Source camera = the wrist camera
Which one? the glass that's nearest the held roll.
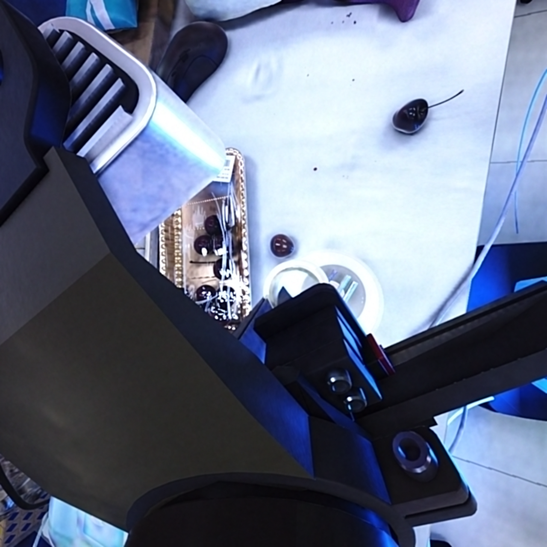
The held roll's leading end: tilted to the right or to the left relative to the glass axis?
left
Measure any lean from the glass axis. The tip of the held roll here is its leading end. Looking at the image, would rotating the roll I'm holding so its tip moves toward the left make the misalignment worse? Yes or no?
Yes
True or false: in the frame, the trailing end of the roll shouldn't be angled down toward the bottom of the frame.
True
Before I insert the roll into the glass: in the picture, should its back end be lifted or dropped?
Lifted
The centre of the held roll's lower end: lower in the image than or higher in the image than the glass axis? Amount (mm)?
higher, 9.2 mm
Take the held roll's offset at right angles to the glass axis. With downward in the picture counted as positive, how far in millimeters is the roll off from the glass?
-9.2 mm
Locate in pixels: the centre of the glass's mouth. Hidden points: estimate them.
[323, 301]
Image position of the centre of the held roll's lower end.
[298, 289]
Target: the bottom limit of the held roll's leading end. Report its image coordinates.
[299, 318]
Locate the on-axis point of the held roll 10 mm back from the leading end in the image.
[296, 291]
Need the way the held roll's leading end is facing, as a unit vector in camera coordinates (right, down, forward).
[0.24, -0.12, 0.96]
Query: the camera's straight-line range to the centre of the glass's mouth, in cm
16.7 cm
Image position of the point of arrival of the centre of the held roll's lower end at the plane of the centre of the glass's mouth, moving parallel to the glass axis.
[303, 288]
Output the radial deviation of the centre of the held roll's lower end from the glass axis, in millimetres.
17.5 mm
